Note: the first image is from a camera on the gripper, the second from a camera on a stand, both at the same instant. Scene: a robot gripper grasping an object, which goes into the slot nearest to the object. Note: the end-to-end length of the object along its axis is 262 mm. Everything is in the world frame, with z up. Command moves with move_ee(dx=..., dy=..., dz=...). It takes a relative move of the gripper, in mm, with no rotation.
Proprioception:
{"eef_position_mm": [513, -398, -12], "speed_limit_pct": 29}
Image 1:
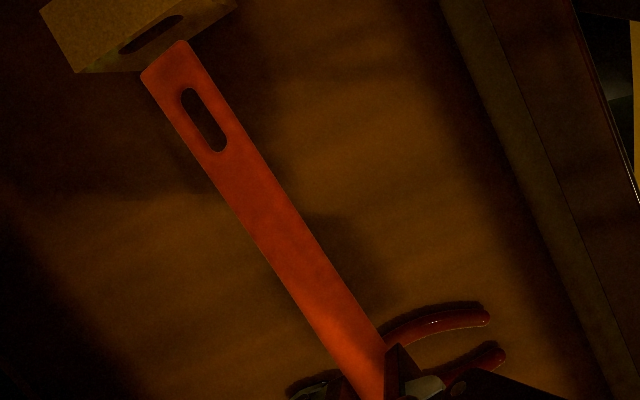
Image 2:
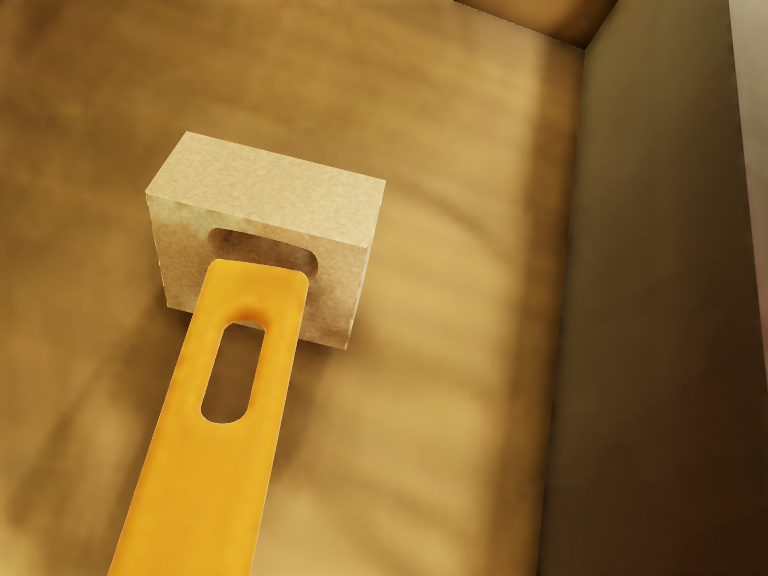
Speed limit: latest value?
29%
